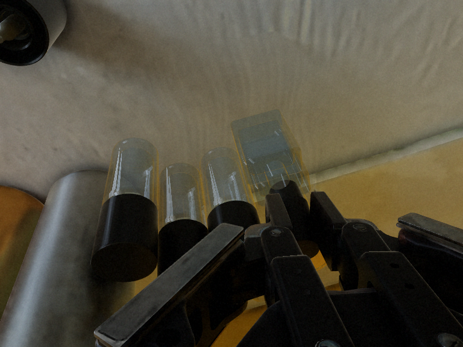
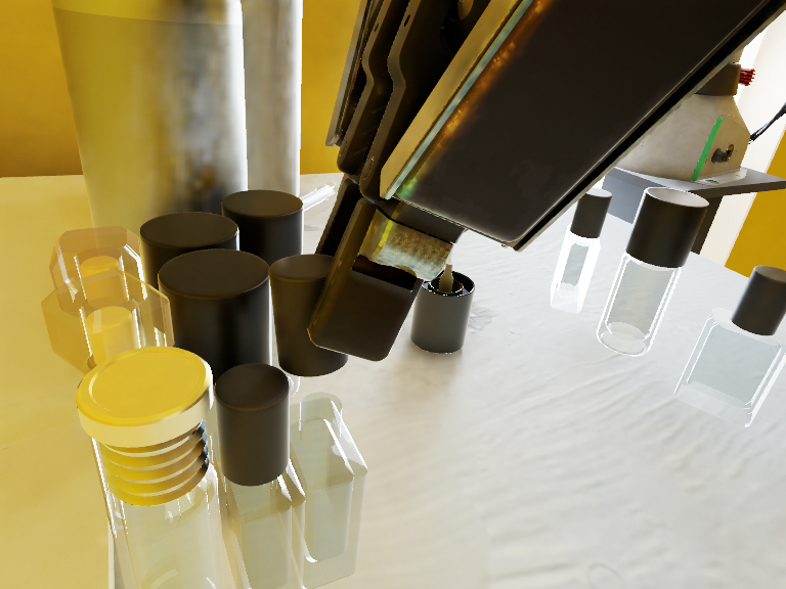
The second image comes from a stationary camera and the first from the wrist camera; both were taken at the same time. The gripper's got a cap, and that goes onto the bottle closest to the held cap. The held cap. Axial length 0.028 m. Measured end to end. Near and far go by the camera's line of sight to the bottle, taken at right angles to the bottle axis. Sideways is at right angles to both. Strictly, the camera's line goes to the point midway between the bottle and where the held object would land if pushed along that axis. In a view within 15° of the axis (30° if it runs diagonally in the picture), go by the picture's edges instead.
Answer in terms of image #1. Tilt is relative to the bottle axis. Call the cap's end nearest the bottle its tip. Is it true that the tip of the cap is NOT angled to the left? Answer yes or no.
yes
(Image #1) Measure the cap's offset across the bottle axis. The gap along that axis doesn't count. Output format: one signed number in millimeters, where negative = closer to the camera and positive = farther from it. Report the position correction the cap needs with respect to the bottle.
-3.0
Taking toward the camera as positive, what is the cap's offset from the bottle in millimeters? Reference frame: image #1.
-3.0 mm
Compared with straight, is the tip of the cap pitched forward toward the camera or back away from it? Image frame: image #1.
The tip is pitched forward toward the camera.
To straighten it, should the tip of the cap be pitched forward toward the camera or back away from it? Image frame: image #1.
The tip should be pitched back away from the camera.
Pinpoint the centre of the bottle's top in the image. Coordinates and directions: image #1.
(279, 181)
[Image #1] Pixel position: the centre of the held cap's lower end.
(290, 207)
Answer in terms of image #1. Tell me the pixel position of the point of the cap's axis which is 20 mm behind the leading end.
(297, 238)
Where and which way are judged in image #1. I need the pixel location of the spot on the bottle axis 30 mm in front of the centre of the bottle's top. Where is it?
(294, 219)
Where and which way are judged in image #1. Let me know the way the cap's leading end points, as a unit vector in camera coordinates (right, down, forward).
[-0.05, -0.70, 0.72]
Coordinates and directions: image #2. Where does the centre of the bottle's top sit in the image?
(321, 405)
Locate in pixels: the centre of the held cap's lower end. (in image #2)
(313, 358)
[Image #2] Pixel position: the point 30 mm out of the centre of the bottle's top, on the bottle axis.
(324, 320)
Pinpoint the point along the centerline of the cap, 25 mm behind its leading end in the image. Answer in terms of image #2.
(307, 274)
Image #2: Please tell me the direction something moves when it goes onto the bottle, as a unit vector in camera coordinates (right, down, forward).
[-0.10, 0.87, 0.48]
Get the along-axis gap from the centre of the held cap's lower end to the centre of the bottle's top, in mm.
18.5 mm
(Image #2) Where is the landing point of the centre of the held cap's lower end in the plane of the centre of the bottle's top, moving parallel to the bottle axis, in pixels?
(312, 409)
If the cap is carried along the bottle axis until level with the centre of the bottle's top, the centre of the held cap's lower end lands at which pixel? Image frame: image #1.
(280, 184)
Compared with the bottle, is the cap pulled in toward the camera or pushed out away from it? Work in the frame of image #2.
Pulled in
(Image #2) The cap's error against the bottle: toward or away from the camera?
Toward
